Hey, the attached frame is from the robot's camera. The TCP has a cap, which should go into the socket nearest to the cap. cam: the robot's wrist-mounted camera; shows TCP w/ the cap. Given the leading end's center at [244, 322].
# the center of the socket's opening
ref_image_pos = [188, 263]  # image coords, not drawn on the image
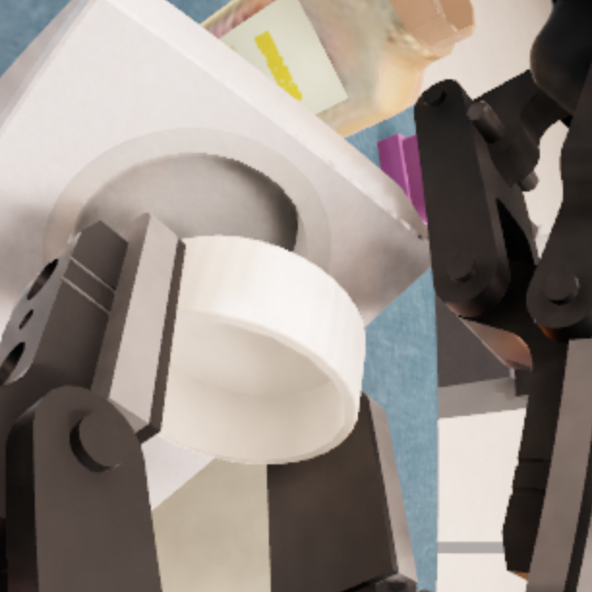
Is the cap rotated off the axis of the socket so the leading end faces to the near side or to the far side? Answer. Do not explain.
Near side

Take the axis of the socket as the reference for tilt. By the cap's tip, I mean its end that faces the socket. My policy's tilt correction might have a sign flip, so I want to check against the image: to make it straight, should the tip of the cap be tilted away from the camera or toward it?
The tip should be tilted away from the camera.

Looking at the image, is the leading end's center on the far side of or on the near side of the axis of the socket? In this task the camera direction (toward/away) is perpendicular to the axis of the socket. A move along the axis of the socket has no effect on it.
Far side

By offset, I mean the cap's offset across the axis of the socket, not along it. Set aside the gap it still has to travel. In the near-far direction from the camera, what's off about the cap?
It's too far from the camera.

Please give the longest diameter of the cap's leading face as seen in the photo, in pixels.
244

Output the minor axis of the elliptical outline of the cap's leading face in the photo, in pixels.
153

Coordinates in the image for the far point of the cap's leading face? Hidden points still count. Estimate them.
[257, 391]

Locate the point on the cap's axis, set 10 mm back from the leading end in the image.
[230, 370]

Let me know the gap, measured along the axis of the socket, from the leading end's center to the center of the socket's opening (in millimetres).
16.7

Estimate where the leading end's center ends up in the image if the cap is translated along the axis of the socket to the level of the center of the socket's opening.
[233, 264]
